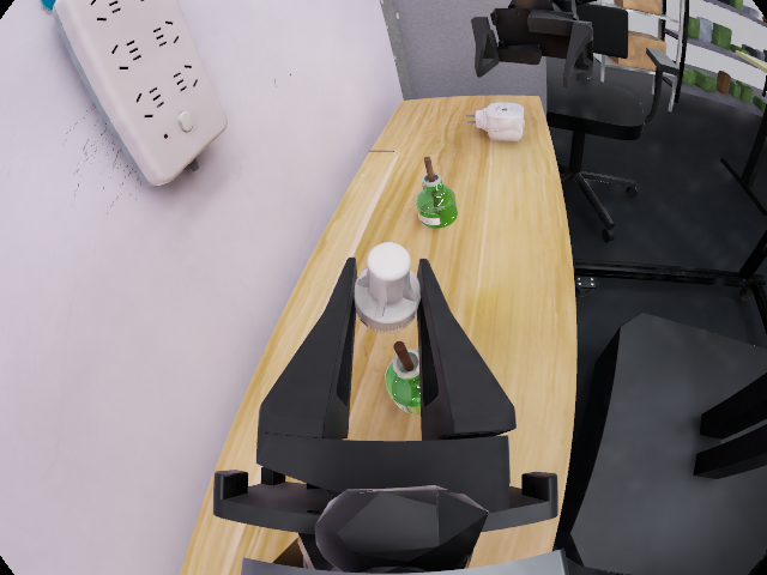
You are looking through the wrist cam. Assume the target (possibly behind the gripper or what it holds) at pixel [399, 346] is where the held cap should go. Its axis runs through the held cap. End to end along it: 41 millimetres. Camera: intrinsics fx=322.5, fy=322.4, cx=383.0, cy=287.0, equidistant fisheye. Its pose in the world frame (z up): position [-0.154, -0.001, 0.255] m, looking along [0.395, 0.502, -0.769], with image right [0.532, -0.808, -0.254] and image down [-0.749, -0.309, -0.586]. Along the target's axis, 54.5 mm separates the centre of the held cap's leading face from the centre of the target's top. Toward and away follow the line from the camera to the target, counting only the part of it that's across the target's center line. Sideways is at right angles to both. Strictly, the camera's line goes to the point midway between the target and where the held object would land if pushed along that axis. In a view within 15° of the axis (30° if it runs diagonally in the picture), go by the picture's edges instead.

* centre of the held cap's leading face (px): (386, 302)
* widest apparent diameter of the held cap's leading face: 64 px
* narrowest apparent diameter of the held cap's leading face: 59 px
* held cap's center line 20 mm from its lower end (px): (387, 284)
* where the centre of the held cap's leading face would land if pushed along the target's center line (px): (409, 352)

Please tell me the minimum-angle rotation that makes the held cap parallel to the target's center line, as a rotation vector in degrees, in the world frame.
[-20, 3, 0]

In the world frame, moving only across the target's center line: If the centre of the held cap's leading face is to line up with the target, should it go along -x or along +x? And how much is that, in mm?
+x, 1 mm

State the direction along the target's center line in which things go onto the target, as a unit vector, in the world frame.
[0.00, 0.00, -1.00]

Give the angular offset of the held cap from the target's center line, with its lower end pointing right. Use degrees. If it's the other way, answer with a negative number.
-9

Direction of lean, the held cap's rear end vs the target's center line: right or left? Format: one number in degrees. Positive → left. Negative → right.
-9

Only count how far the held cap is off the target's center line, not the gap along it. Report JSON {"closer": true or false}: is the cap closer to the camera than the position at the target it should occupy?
{"closer": true}

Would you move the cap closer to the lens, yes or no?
No

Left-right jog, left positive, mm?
4 mm

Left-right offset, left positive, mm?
-4 mm

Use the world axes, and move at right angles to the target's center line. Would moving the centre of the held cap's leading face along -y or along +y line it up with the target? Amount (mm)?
+y, 8 mm

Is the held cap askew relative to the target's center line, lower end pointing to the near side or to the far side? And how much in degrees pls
far side, 18°

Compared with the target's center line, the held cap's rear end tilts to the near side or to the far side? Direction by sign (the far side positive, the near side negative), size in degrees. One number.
-18
